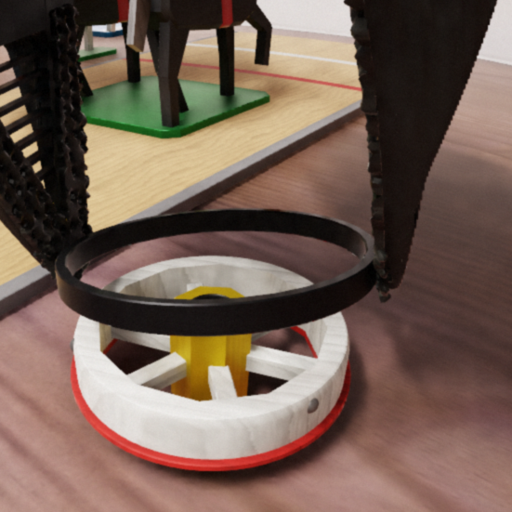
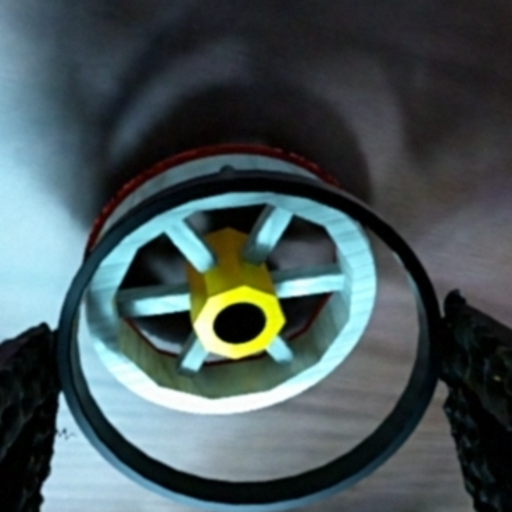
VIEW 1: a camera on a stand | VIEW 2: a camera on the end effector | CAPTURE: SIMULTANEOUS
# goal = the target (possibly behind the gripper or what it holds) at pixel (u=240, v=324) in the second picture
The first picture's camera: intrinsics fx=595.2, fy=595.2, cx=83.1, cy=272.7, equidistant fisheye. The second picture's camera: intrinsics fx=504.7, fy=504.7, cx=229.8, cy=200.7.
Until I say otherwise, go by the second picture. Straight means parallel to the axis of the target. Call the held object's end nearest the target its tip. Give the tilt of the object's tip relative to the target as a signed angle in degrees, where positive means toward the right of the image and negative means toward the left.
+5°

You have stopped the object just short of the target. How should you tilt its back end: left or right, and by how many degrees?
Right, 5°

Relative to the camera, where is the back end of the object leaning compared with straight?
Toward the camera

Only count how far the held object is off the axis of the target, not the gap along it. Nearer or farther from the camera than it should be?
nearer

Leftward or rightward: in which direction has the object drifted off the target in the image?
Rightward
